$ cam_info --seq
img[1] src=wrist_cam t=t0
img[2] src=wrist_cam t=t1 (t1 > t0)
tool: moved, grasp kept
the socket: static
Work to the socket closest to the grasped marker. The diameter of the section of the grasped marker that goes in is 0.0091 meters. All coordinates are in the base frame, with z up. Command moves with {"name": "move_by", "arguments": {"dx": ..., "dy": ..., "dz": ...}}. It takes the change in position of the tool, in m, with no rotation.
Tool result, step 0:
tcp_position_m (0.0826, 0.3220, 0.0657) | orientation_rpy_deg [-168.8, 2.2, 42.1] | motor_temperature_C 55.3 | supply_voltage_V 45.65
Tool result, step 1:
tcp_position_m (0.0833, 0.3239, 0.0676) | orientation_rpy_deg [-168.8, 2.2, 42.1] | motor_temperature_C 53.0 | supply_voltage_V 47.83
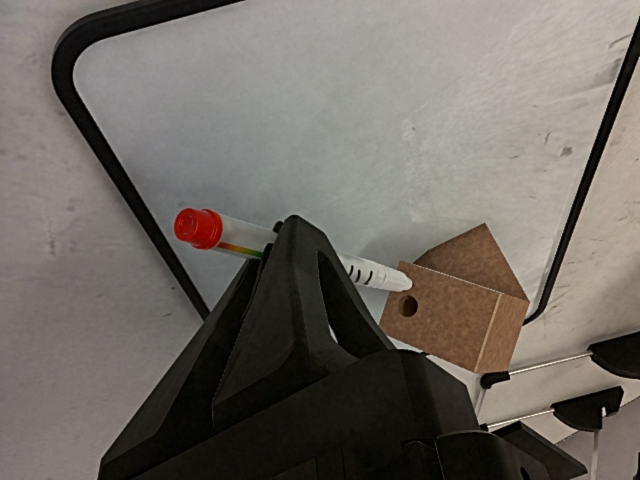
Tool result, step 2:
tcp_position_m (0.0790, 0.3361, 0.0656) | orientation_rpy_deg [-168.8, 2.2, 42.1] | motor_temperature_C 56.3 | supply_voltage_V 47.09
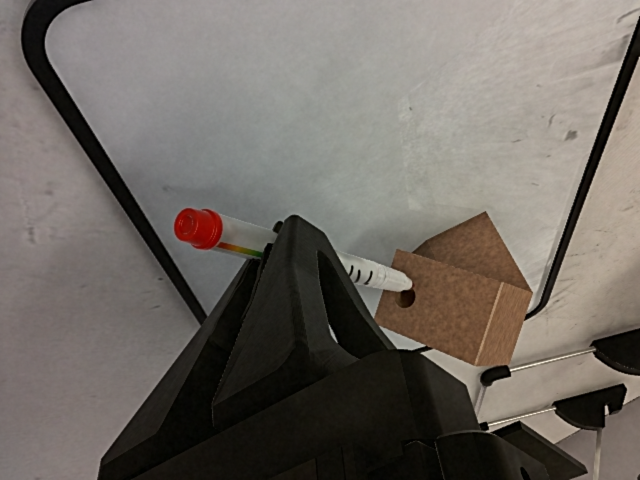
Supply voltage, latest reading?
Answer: 47.09 V
